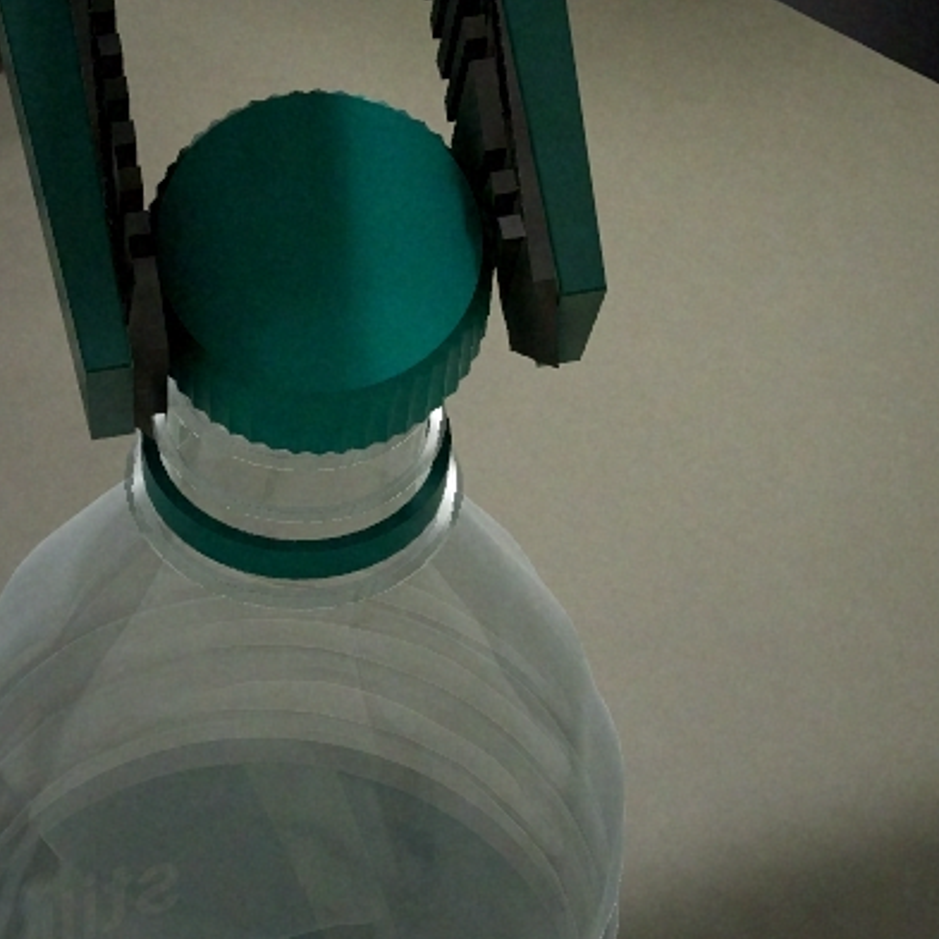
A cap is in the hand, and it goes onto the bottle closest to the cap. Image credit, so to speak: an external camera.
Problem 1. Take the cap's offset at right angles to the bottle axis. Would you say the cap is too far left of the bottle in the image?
No
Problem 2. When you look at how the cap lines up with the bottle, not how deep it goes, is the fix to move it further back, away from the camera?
Yes
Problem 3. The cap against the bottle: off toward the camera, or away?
toward the camera
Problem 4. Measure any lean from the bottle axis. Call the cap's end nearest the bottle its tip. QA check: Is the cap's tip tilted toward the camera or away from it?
The tip is tilted 21° away from the camera.
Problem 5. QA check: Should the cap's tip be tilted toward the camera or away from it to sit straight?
The tip should be tilted 21° toward the camera.
